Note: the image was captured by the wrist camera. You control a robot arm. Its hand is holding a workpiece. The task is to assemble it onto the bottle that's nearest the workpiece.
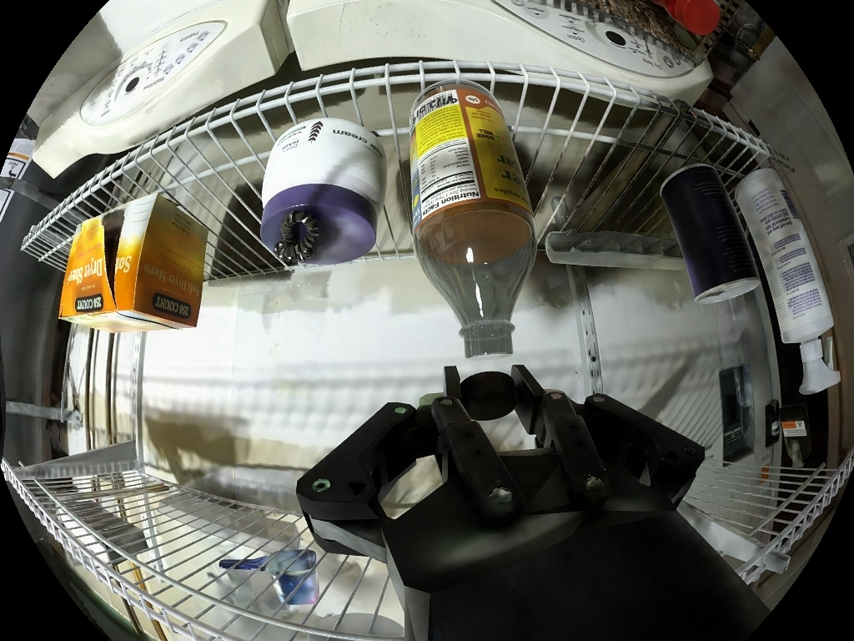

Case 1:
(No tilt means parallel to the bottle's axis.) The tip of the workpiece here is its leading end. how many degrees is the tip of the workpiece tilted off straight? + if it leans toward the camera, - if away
-30°

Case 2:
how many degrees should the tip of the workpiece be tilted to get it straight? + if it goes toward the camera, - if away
+30°

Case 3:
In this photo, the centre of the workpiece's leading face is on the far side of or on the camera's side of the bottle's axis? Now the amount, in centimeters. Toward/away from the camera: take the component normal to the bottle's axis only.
Hard to tell from this view: probably between 0.10 cm to the camera's side and 1.60 cm to the far side. I'd look again from closer, or from another side.

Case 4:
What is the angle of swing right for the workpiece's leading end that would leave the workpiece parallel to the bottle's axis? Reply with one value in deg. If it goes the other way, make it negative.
4

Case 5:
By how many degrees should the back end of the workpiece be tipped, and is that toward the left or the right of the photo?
4°, toward the left.
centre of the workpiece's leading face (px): (486, 387)
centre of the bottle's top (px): (489, 357)
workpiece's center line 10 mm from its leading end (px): (488, 403)
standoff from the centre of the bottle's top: 1.45 cm
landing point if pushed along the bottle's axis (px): (484, 360)
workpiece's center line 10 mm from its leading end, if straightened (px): (487, 406)
